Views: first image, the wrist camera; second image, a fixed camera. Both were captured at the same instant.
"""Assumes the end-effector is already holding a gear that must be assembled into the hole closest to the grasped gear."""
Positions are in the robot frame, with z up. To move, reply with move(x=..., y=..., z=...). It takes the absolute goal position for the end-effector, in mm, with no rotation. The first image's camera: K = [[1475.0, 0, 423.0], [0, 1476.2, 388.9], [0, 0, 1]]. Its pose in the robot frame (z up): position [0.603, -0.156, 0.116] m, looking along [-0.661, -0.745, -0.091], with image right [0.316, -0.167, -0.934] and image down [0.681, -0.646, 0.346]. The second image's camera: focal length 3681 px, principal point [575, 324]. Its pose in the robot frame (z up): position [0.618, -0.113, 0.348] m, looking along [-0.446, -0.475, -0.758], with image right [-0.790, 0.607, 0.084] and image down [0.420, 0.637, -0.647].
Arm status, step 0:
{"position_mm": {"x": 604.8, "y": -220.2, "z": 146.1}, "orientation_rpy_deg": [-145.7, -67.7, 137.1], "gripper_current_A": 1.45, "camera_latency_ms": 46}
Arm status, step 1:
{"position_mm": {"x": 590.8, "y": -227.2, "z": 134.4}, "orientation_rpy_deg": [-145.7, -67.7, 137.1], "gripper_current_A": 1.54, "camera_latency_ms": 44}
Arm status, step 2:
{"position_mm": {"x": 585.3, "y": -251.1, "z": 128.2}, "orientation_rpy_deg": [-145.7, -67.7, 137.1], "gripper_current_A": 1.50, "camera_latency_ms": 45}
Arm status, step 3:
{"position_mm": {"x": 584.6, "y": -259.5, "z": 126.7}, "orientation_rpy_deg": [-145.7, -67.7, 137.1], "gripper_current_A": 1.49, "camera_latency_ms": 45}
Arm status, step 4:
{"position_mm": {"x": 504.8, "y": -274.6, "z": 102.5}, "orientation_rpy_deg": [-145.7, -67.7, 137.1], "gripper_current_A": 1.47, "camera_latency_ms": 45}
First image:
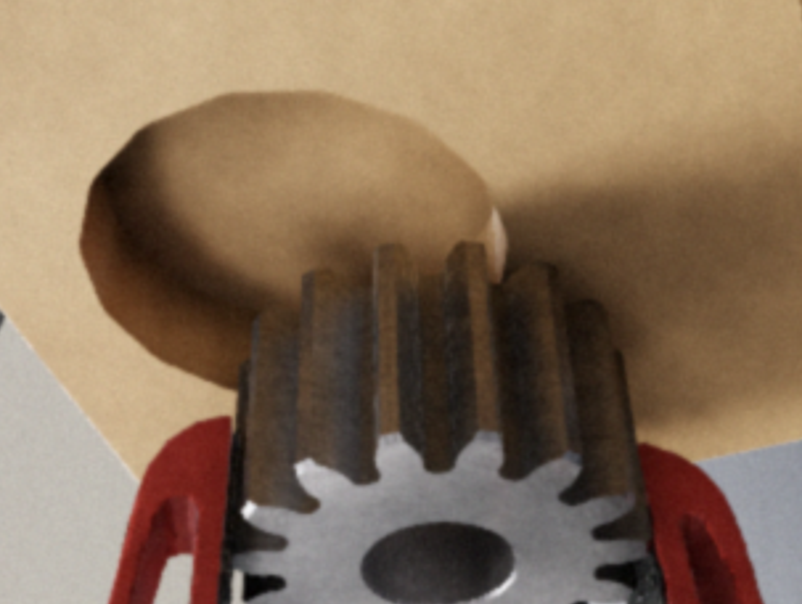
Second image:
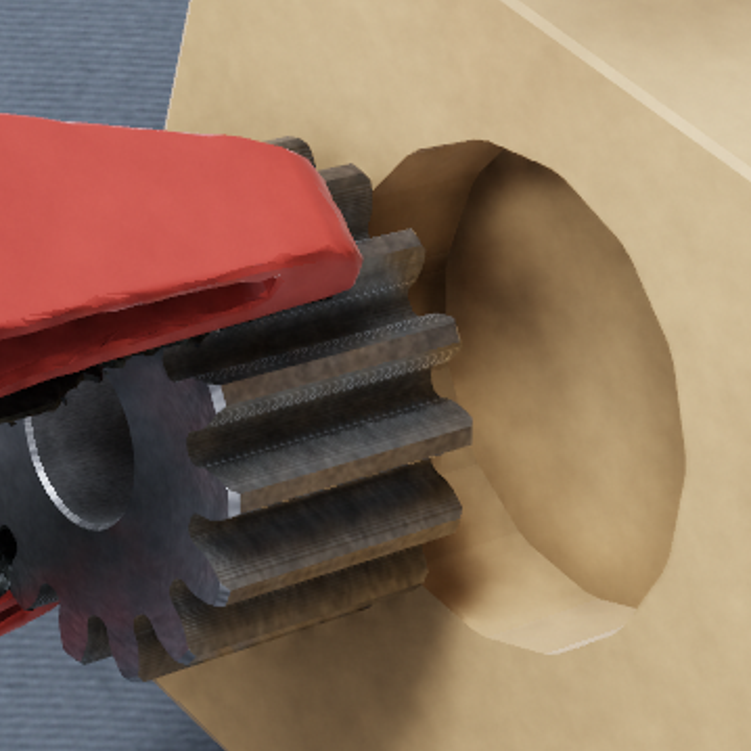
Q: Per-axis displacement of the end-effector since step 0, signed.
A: {"x": -100.0, "y": -54.4, "z": -43.6}
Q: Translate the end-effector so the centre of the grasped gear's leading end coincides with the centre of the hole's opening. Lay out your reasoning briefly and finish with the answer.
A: Now at {"x": 504.8, "y": -274.6, "z": 102.5}
Move by {"x": -5.8, "y": 17.3, "z": 10.1}
x: 504.8 - 5.8 = 499.0
y: -274.6 + 17.3 = -257.3
z: 102.5 + 10.1 = 112.6
=> move(x=499.0, y=-257.3, z=112.6)
